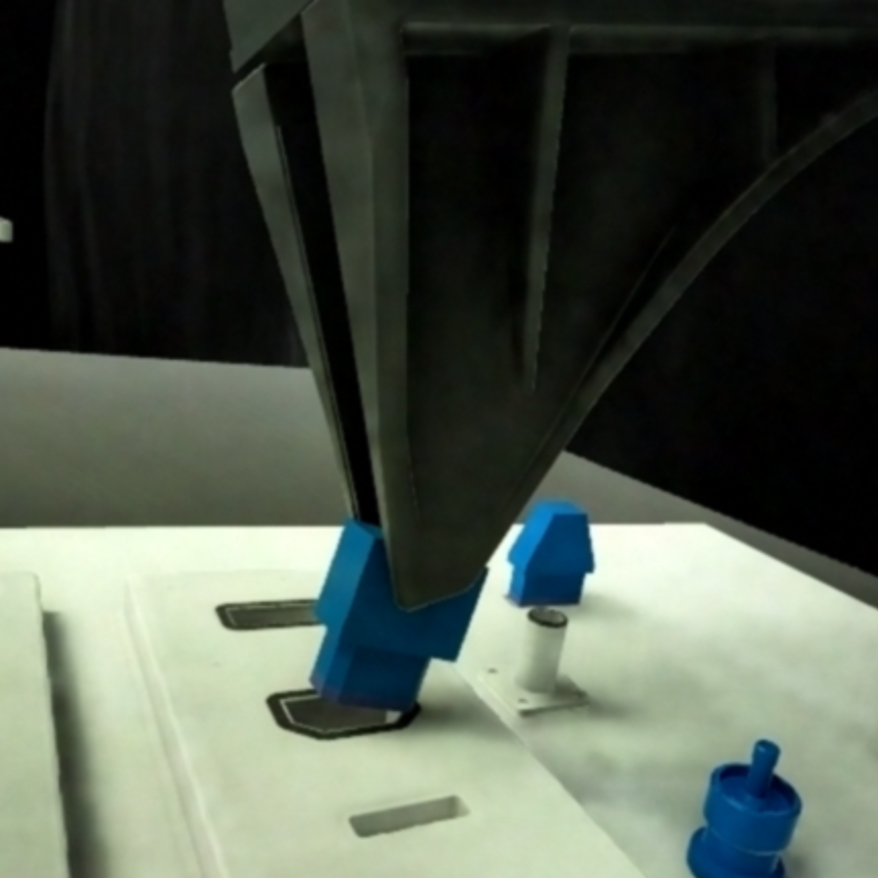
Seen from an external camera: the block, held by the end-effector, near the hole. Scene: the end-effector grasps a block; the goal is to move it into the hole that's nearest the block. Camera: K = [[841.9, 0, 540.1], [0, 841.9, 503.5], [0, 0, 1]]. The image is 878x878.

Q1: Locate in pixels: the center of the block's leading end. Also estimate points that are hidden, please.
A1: (363, 698)

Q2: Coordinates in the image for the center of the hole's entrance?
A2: (348, 709)

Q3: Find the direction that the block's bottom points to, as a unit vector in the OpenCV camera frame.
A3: [-0.34, 0.94, 0.04]

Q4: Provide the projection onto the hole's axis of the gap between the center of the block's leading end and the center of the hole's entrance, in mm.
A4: 2.9 mm

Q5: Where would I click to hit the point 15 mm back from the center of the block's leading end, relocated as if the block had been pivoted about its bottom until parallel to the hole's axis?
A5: (375, 612)

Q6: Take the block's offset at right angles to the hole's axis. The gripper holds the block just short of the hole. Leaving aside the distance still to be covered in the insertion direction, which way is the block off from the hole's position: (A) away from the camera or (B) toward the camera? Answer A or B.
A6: B

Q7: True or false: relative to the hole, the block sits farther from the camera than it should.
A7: False

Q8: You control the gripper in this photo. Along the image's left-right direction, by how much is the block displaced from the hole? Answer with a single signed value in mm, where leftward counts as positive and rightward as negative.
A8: -2.2 mm

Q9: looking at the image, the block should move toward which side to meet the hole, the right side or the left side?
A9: the left side

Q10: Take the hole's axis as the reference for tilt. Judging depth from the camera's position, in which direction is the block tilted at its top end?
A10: Away from the camera's position

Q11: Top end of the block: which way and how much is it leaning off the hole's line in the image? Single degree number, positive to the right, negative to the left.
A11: 12°

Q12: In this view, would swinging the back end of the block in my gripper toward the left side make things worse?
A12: No
